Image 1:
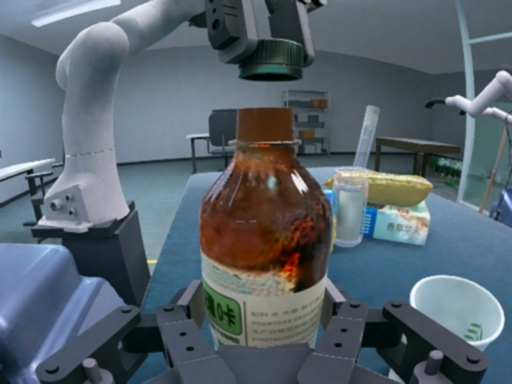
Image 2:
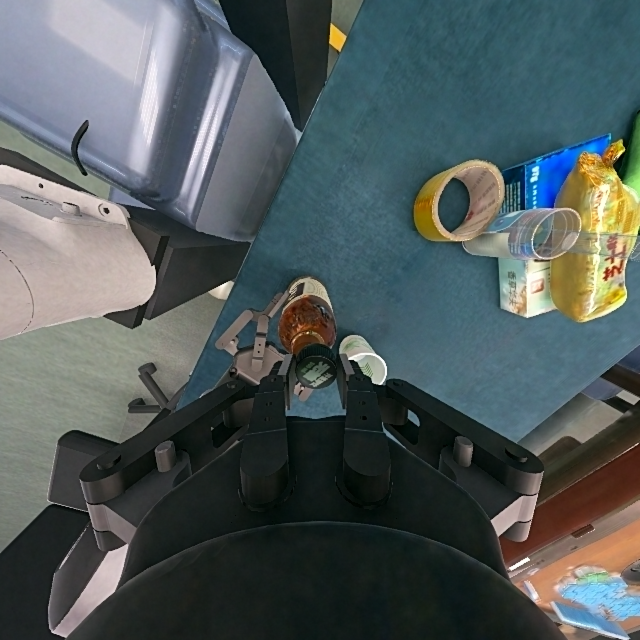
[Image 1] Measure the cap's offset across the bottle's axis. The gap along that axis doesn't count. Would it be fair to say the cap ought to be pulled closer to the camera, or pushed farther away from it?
pulled

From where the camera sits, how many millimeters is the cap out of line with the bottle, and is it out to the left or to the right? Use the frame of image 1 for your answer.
2.4 mm, to the right

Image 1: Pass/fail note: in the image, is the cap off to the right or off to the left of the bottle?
Off to the right

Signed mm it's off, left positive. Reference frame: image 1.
-2.4 mm

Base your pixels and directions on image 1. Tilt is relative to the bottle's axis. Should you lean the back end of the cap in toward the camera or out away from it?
away
